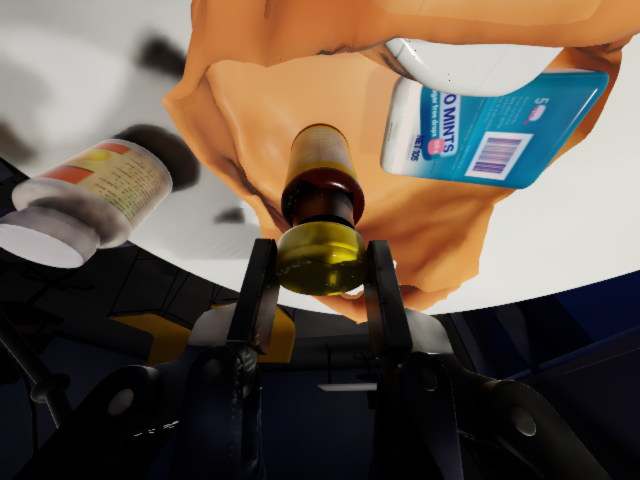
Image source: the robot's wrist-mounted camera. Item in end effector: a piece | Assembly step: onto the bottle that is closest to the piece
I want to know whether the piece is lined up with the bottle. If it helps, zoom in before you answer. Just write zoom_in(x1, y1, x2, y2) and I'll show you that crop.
zoom_in(260, 160, 420, 320)
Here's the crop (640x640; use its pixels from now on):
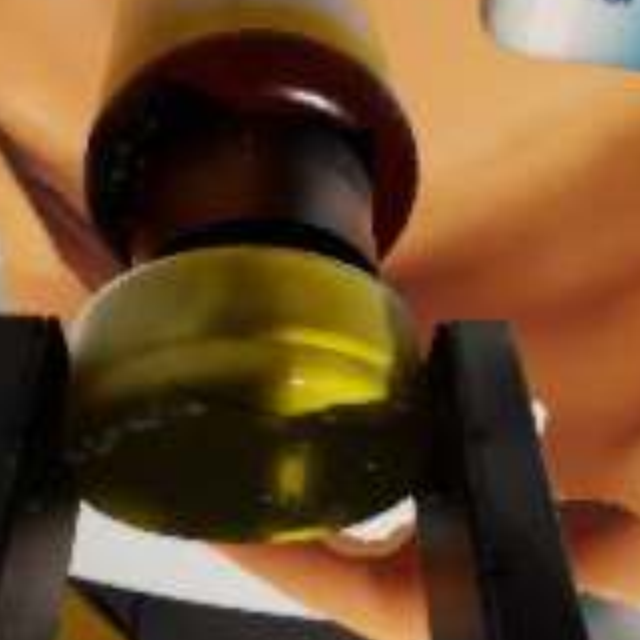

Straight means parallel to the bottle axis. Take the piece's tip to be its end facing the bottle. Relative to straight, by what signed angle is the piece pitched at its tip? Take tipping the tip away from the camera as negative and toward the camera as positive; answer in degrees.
+7°

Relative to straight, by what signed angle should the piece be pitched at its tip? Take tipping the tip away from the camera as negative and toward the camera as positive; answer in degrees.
-7°

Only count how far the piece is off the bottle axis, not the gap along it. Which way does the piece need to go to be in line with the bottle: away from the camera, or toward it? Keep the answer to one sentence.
It needs to go away from the camera.

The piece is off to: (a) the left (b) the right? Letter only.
a

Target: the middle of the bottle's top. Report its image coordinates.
(257, 317)

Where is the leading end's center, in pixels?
(244, 360)

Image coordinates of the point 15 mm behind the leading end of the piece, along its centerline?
(246, 478)

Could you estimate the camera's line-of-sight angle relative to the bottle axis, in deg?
46°

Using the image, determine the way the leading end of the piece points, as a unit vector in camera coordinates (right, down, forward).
[-0.01, -0.80, 0.60]

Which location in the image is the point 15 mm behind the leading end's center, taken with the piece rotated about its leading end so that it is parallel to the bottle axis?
(247, 470)

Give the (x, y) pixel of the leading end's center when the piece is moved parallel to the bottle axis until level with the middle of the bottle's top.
(242, 303)
